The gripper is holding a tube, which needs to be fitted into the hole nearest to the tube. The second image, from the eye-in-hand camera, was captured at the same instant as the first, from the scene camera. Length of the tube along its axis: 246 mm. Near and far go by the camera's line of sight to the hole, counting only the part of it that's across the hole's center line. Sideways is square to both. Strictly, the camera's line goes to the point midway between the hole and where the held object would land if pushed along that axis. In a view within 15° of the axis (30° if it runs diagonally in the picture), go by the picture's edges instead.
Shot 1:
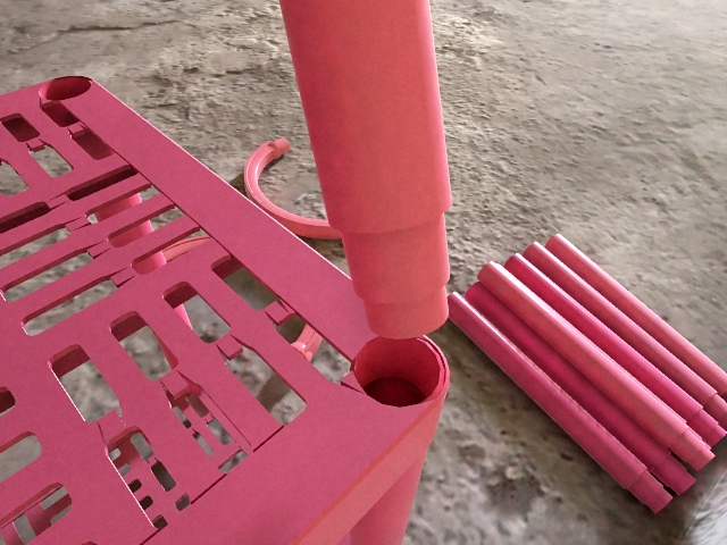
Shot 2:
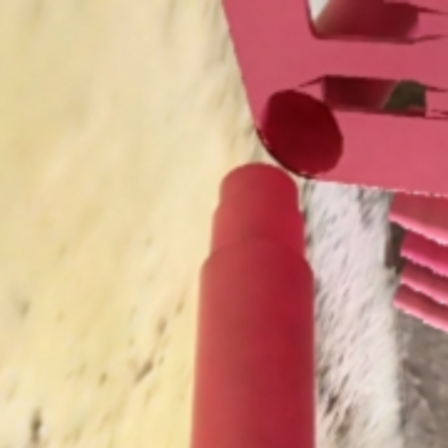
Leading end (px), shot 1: (407, 316)
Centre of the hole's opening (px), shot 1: (397, 368)
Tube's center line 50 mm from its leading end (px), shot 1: (366, 75)
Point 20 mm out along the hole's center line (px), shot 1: (403, 319)
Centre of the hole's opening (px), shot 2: (301, 133)
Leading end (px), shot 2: (259, 195)
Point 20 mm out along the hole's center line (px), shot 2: (263, 190)
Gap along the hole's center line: 21.2 mm
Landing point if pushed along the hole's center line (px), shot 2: (300, 135)
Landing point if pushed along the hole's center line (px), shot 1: (400, 368)
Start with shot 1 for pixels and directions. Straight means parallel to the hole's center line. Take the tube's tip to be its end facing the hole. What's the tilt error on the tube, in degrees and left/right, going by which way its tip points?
15° right
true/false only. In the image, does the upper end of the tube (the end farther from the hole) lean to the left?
true
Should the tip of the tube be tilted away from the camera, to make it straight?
Yes
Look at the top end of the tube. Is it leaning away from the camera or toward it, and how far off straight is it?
Away from the camera, 21 degrees
